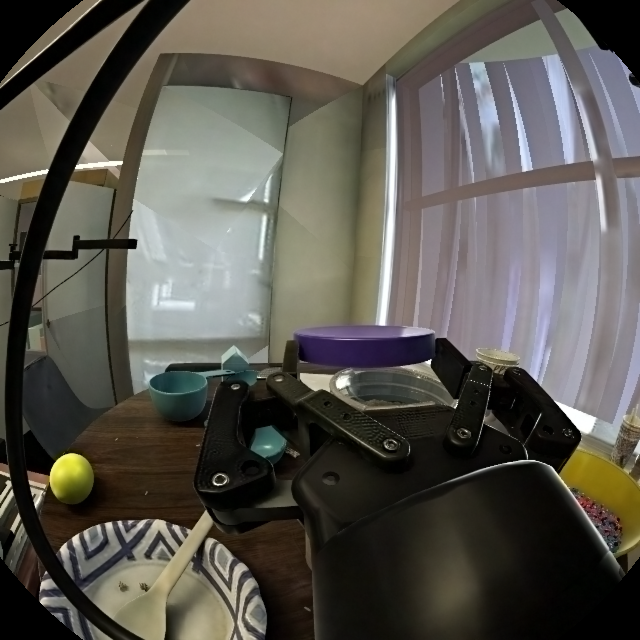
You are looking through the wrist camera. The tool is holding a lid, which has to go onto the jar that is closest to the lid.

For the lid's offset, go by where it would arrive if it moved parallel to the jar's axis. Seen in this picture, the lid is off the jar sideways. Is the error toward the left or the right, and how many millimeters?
Toward the left, 24 mm
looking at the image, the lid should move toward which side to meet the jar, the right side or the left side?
the right side
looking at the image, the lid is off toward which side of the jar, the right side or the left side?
the left side
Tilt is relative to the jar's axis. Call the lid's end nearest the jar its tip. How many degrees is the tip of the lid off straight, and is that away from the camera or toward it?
3.8°, toward the camera
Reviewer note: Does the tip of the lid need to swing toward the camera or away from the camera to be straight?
The tip needs to swing 3.8° away from the camera.
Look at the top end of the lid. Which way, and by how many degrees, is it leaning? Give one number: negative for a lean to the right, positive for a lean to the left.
+6.7°
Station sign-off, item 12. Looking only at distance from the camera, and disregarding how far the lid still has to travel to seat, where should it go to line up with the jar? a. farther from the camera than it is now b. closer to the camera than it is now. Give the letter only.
b
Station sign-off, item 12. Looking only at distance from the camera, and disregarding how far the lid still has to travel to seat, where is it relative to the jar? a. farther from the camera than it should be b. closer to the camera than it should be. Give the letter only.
a
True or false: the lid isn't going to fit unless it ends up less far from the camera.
True
